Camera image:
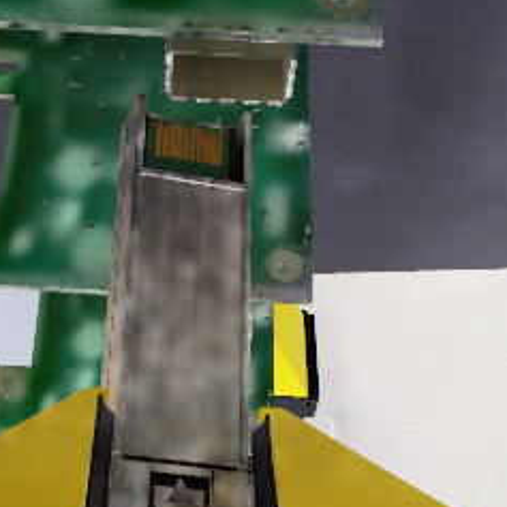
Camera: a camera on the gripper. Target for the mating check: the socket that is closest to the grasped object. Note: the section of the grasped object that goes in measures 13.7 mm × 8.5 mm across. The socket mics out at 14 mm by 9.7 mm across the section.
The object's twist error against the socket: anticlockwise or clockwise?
The twist error is clockwise.
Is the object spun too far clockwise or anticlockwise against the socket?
clockwise
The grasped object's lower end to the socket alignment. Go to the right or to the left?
Right
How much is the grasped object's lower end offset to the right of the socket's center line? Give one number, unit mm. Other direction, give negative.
-5
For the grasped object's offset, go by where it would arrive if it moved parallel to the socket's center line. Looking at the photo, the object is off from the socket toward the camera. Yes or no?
Yes
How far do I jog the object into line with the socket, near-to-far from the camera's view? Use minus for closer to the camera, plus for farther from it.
+2 mm
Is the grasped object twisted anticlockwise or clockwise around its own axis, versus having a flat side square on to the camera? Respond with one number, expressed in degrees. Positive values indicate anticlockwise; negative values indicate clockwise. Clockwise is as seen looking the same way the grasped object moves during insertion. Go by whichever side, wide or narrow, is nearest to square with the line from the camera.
-15
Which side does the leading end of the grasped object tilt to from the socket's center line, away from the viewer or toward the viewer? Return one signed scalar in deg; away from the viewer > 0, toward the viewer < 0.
-3
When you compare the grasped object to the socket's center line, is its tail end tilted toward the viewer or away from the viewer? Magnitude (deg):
3° away
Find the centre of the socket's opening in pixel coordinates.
(229, 77)
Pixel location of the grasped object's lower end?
(187, 113)
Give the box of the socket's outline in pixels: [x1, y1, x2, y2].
[170, 51, 290, 102]
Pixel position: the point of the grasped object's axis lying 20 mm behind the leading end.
(179, 278)
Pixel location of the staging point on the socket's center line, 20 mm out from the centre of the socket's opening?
(225, 229)
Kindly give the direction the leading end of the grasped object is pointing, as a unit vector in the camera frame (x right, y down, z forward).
[0.04, -0.81, 0.58]
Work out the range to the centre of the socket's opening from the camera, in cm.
14.8 cm
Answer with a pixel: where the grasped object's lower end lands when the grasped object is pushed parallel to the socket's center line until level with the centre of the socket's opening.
(189, 68)
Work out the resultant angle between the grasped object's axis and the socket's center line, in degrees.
3
